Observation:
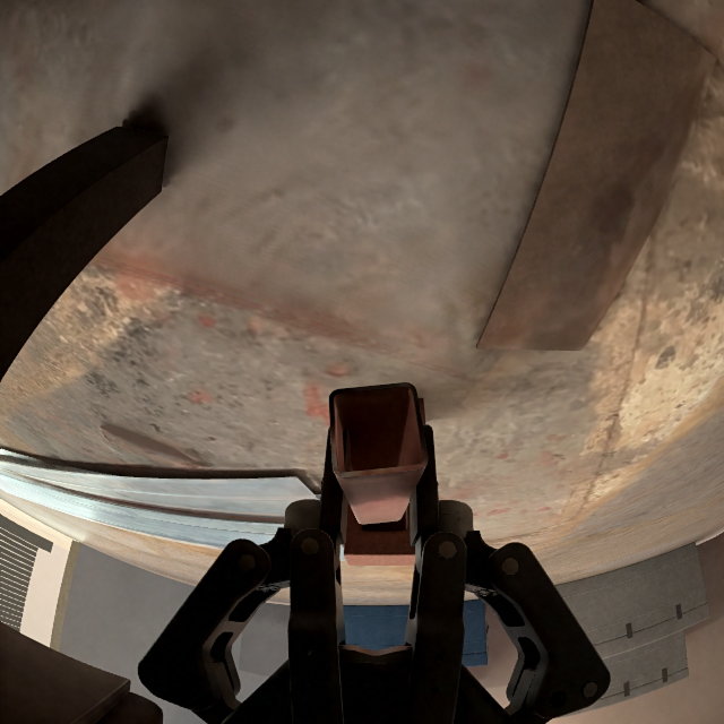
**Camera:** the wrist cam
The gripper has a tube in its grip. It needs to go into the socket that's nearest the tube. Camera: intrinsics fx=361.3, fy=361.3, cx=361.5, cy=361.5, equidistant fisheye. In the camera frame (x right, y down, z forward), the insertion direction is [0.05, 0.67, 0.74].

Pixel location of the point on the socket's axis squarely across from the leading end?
[384, 500]

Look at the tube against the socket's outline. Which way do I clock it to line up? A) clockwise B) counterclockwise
A

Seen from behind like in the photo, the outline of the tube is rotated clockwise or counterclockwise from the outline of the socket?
counterclockwise

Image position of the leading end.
[377, 500]

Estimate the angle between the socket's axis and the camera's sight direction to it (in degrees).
19

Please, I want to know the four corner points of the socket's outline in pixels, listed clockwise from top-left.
[361, 486], [406, 486], [408, 531], [359, 531]

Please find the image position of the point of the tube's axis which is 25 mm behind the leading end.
[377, 491]

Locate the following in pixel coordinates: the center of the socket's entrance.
[383, 508]

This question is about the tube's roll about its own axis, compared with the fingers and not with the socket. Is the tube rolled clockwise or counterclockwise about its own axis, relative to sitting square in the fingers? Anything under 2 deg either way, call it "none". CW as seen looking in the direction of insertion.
Counterclockwise

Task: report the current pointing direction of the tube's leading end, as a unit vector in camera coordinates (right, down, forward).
[0.04, 0.53, 0.85]

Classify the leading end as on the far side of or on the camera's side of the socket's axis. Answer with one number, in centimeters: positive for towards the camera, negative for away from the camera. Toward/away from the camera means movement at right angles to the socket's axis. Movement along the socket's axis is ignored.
0.0

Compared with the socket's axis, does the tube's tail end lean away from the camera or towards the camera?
Towards

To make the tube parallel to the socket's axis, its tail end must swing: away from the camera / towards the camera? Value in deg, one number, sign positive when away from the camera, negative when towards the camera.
10

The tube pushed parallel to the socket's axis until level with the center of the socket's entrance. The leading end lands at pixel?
[378, 508]

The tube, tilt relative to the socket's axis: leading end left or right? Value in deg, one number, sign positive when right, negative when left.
0
